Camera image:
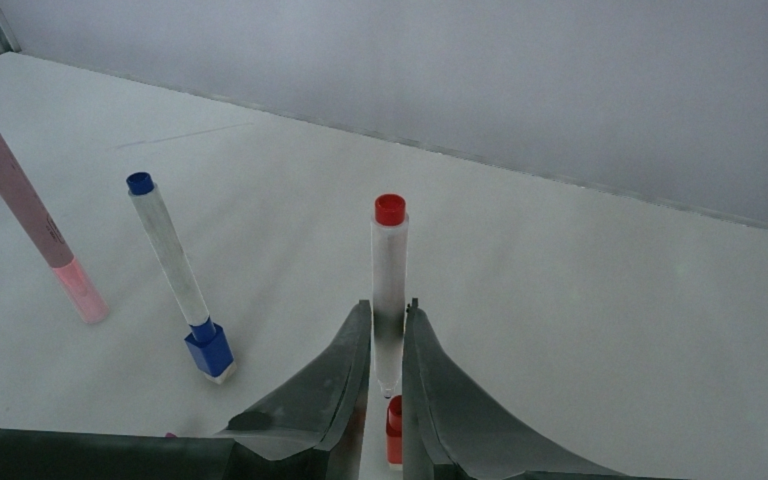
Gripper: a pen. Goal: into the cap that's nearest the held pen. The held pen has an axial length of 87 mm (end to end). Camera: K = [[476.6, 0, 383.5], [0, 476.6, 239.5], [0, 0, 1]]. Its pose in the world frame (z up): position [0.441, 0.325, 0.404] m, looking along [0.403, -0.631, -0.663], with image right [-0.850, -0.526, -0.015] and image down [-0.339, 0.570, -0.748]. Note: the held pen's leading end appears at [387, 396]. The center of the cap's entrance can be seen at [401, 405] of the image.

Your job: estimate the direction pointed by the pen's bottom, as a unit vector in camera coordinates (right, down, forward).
[0.00, 0.75, 0.66]

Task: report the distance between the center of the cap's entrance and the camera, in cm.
18.1 cm

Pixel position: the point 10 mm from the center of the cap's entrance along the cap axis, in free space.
[401, 390]

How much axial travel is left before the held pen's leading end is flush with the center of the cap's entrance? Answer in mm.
2.5 mm

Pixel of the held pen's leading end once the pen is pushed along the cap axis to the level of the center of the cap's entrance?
[388, 400]

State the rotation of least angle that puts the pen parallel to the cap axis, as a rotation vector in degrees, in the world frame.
[-1, 1, 0]

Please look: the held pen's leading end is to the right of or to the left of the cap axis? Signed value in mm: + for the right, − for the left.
-4.8

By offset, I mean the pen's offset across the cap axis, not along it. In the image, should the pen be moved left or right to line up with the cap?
Right

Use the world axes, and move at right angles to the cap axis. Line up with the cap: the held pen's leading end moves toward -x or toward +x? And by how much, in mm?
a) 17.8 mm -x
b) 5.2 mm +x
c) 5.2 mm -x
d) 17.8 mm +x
c

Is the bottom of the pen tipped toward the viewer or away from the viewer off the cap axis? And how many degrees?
Toward, 0.5 degrees

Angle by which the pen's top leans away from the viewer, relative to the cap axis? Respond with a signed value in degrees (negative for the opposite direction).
0.5

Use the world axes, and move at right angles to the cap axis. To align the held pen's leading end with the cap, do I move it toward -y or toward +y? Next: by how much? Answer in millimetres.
-y, 0.7 mm

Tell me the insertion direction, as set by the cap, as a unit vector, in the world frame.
[0.00, 0.00, -1.00]

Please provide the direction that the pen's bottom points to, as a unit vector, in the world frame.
[0.01, 0.02, -1.00]

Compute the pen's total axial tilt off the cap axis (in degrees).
1.0 degrees
